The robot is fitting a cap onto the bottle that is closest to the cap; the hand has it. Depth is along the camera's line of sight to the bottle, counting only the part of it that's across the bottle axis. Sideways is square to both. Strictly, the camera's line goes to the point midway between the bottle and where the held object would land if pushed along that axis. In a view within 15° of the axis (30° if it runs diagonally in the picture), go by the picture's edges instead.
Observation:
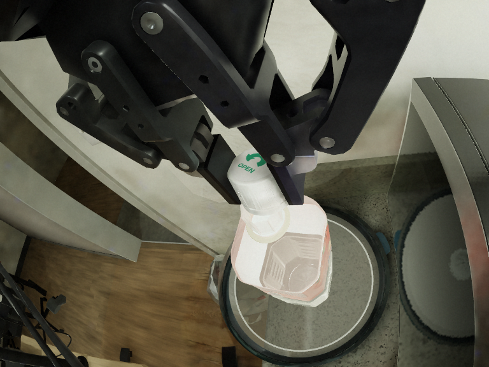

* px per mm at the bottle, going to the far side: 1.3
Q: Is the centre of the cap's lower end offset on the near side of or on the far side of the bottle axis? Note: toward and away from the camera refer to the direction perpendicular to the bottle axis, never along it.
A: near side
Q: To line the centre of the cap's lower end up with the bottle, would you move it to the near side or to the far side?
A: far side
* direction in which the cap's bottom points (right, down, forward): [0.34, 0.70, 0.63]
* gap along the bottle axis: 15.0 mm
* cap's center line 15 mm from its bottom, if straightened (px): (261, 179)
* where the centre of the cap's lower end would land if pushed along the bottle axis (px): (275, 206)
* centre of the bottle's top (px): (258, 206)
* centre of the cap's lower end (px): (268, 193)
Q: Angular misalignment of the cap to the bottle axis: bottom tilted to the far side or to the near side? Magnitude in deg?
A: 11.8° to the near side
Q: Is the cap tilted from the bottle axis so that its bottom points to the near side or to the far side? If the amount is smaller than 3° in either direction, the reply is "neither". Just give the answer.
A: near side
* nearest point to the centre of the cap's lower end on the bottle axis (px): (250, 194)
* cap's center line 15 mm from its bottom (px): (261, 174)
